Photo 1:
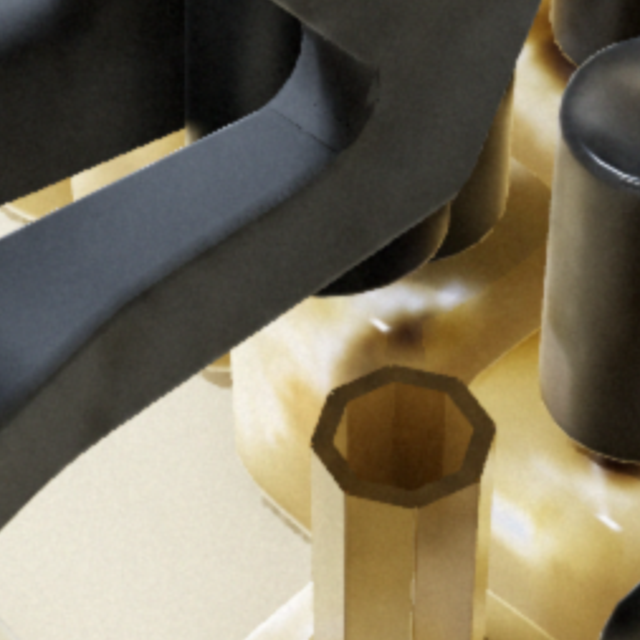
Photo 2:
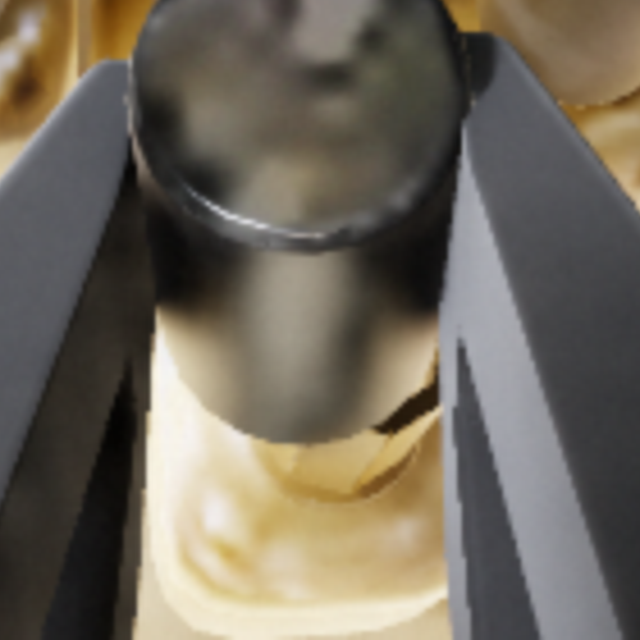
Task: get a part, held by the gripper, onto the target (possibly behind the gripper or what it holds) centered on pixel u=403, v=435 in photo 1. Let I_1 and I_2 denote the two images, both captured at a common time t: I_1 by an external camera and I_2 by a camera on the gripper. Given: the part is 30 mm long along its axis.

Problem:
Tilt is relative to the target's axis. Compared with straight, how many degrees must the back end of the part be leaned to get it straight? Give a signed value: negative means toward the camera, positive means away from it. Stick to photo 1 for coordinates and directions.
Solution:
-9.0°
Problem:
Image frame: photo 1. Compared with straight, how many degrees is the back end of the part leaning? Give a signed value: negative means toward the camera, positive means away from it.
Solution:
+9.0°
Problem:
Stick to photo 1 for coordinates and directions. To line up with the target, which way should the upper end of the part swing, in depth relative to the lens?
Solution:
Toward the lens
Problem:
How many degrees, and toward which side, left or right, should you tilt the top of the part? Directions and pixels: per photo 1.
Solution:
2.2 degrees, left
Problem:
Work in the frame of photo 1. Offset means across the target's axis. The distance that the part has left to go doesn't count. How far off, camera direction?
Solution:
3 mm too far from the camera.
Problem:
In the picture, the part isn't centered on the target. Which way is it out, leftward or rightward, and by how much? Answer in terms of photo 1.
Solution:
Leftward, 5 mm
